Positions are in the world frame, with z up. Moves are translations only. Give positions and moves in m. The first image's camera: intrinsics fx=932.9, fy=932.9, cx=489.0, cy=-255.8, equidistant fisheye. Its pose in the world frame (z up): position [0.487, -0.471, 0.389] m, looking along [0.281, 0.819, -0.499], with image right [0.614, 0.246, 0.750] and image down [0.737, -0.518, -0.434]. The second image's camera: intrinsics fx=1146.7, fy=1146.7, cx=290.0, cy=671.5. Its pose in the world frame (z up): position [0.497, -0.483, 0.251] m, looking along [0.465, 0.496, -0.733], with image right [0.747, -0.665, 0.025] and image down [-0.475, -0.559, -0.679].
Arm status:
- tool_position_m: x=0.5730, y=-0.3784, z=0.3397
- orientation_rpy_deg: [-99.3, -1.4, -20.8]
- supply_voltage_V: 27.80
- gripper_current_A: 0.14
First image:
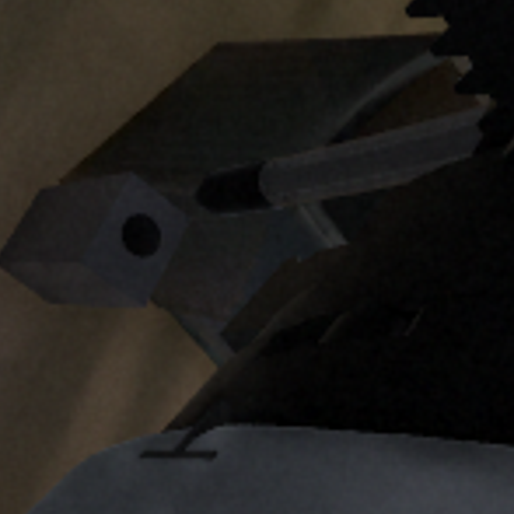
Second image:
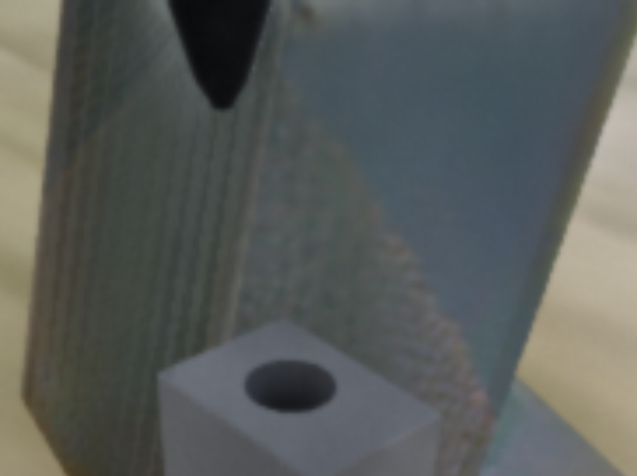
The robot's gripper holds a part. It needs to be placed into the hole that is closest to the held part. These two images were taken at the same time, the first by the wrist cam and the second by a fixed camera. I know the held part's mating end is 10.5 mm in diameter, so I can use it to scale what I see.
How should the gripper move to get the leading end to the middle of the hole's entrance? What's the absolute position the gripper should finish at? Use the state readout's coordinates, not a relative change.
x=0.5799, y=-0.3822, z=0.3058
